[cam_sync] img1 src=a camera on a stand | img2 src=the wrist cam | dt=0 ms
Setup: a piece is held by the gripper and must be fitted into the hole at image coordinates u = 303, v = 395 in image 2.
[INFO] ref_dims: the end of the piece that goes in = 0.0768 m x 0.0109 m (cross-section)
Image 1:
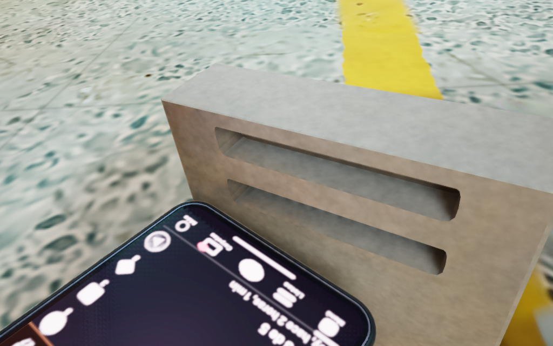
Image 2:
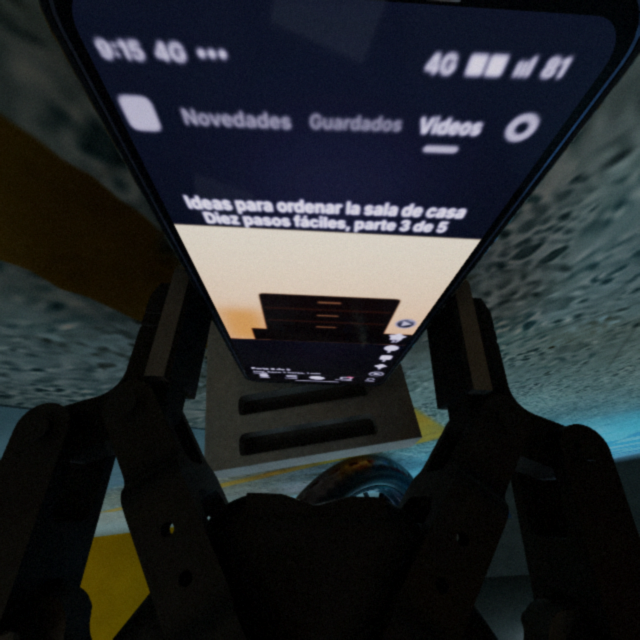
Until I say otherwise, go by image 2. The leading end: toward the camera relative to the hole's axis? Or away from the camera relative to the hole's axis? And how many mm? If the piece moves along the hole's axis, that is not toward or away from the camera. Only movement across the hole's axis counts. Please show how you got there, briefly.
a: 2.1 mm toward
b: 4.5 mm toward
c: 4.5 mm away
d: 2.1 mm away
Image 2: leading end at (314, 376), hole at (303, 395)
Image 1: leading end at (278, 255), hole at (322, 222)
Let g be the gap along the axis, d the offset away from image 2's camera, and s the offset to the right in image 2
s ≈ 8.9 mm
In image 2 it looks 8.2 mm out along the axis: 0.31 g + 0.95 d - 0.07 s = 8.2
In image 1 it looks 16.7 mm out along the axis: 0.79 g + 0.52 d + 0.32 s = 16.7
Solving: g = 14.5 mm, d = 4.5 mm
Answer: c
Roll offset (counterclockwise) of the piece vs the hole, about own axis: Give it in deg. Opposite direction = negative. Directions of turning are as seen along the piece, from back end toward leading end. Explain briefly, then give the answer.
Across its leading end, its midline runs from (255, 373) to (373, 378)
Matched to the hole, that would run from (254, 383) to (371, 368)
So it's rolled about 10° clockwise
Answer: -10
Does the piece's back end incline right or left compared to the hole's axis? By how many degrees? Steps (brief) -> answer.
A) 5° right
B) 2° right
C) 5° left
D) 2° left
Leading end at (314, 376)
50 mm back along its center line: (317, 341)
If it were straight, that would be at (306, 335)
The difference has a component of 9.2 px right
At about 2.32 px/mm, that's 9.2 / 2.32 = 4.0 mm
Its back end leans asin(4.0 / 50) = 5° that way, so its leading end points left
Answer: A
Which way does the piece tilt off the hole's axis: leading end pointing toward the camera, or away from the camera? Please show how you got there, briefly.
If it were straight, the piece would be seen about 21° from end-on
It's seen about 17° from end-on
Its back end leans 21 - 17 = 4° toward the camera, so its leading end points away from the camera
Answer: away
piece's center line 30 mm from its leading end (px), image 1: (214, 322)
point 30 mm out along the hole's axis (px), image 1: (273, 291)
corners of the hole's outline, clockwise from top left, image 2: (238, 396), (365, 375), (370, 394), (238, 415)
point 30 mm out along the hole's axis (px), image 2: (297, 377)
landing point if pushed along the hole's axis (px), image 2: (316, 384)
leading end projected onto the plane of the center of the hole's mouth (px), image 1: (301, 225)
